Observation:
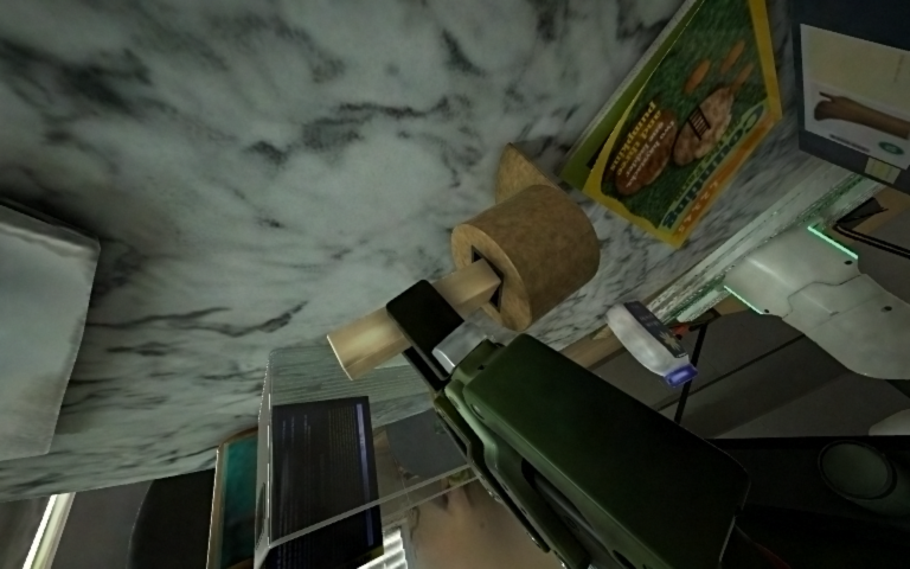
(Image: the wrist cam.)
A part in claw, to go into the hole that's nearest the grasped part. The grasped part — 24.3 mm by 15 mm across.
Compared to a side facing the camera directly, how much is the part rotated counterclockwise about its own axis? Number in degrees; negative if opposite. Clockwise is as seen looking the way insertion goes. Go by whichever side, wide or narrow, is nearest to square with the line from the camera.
18

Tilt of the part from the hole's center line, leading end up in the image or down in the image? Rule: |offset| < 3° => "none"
Down

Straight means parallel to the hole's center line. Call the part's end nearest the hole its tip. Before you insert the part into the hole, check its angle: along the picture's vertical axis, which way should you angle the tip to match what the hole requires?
Up

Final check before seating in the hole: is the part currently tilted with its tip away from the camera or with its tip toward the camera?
It is tilted with its tip 6° away from the camera.

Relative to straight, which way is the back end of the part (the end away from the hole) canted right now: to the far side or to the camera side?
Camera side

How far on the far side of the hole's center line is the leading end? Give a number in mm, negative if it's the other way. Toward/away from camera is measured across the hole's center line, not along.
-7.2

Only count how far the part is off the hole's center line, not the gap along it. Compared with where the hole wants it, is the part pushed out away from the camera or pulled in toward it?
Pulled in

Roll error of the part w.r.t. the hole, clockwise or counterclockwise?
Clockwise

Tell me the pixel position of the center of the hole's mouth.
(486,280)

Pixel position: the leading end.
(486,281)

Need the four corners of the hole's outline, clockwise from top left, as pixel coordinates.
(473,250), (500,275), (497,307), (474,284)

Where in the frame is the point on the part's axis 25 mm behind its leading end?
(445,303)

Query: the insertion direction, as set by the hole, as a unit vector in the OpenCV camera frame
[0.81, -0.51, 0.30]

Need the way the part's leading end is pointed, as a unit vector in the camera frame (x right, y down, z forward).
[0.82, -0.42, 0.39]

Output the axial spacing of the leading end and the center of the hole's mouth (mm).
3.3

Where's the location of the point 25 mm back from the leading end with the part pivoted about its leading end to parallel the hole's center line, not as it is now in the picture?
(446,307)

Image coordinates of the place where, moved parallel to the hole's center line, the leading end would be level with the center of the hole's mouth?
(491,278)
